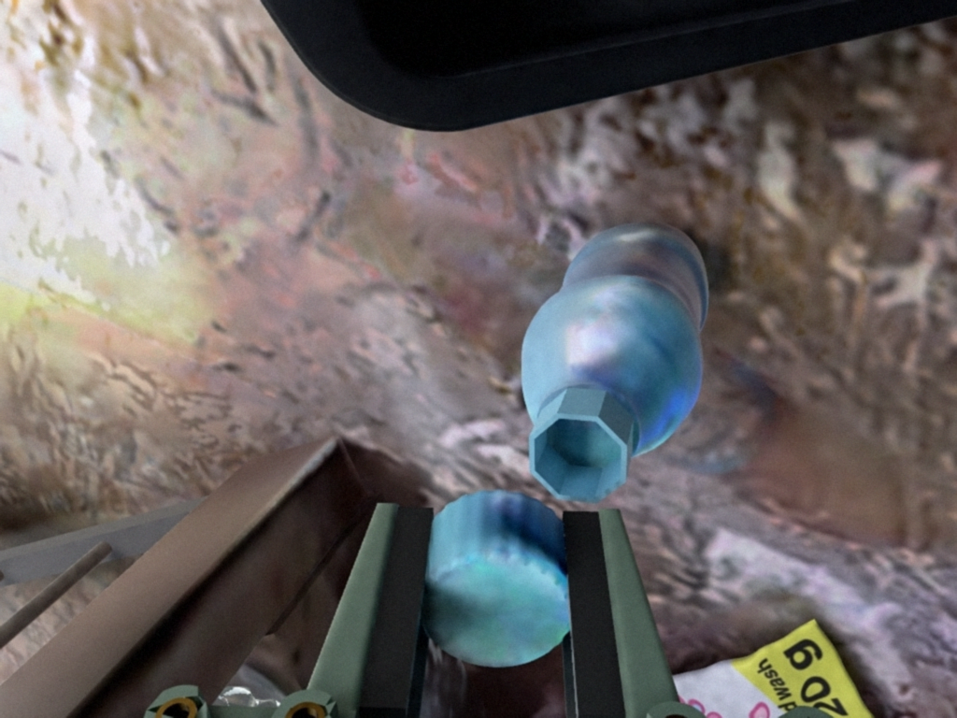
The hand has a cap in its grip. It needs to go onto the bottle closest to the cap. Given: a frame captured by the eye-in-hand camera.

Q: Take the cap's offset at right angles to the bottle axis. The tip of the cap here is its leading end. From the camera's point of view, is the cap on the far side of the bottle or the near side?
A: The far side
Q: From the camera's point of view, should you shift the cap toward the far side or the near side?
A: The near side
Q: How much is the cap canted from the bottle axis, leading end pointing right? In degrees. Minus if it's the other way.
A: -14
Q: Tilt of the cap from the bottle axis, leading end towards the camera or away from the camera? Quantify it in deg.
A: Towards, 2 degrees
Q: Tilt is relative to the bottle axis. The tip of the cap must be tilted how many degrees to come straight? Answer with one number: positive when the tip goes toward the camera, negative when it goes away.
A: -2°
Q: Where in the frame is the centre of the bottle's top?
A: [577, 459]
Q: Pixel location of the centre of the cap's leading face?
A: [497, 547]
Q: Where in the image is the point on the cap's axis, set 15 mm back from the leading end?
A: [496, 598]
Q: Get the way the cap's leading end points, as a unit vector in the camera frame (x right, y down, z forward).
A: [0.04, -0.48, 0.88]
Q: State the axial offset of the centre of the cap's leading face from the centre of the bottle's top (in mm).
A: 37.4 mm
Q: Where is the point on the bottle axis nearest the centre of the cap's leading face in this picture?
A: [548, 543]
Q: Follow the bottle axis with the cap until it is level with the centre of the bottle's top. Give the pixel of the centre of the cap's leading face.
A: [533, 463]
